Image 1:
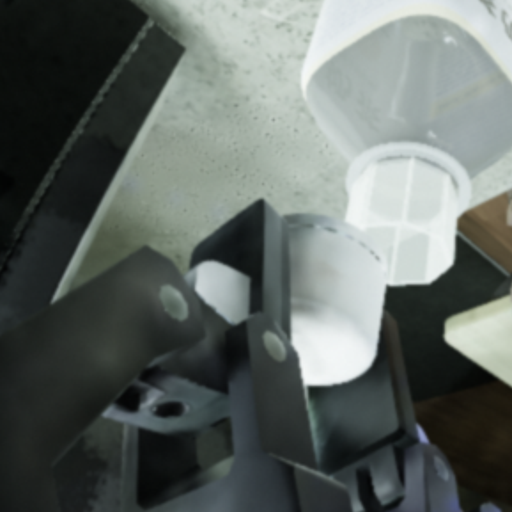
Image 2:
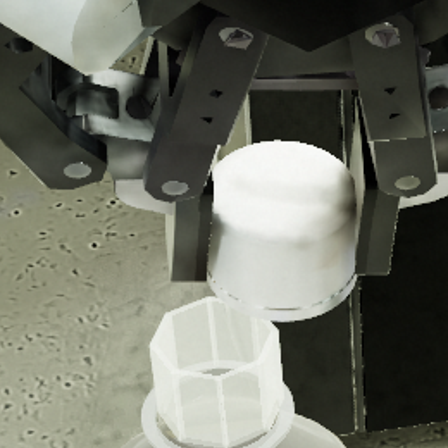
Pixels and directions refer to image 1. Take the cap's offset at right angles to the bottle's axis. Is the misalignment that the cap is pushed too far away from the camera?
No
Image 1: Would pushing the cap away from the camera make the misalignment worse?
No
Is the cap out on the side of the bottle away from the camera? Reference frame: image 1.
No
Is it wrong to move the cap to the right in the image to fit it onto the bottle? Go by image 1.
No
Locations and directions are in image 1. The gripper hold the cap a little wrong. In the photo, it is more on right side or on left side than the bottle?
Left side
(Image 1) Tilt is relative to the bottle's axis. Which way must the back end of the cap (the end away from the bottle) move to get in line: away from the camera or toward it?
Away from the camera
